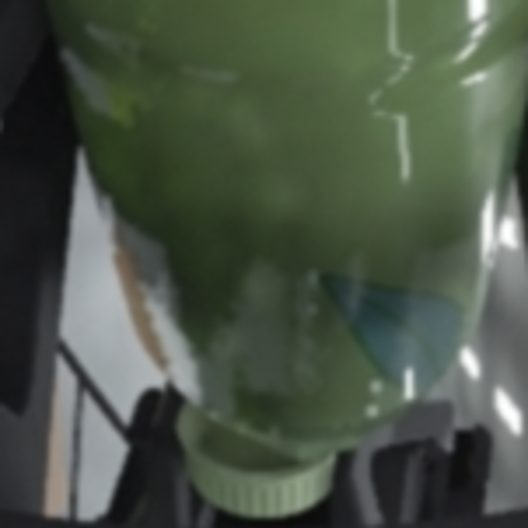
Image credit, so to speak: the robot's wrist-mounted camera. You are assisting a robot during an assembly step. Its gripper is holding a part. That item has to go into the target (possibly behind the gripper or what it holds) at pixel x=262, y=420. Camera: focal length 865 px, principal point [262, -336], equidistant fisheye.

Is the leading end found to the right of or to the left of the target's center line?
Right
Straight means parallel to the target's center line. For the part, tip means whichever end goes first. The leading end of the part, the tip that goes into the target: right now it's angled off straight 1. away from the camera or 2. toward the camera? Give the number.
1
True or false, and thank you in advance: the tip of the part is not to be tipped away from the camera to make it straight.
True
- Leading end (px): [309, 401]
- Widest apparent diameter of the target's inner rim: 149 px
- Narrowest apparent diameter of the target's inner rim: 102 px
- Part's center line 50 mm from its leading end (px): [305, 268]
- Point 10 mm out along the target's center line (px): [259, 389]
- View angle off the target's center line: 39°
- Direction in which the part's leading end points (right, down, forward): [0.05, 0.96, 0.28]
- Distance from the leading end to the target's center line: 9.1 mm
